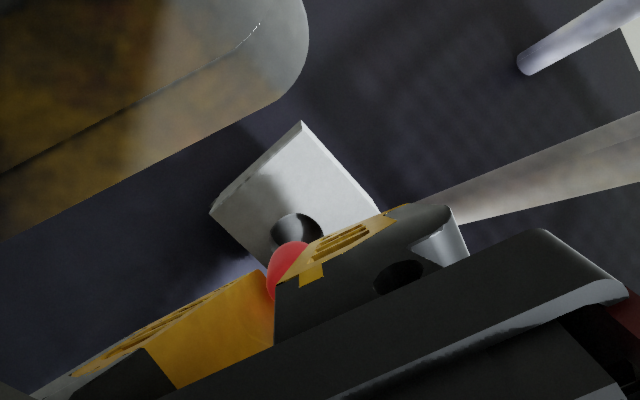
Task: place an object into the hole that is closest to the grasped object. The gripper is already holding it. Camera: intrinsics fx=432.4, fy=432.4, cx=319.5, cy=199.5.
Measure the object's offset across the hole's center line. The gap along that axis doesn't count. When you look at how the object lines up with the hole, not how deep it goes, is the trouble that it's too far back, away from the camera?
Yes

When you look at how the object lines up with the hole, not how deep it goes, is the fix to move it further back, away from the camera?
No
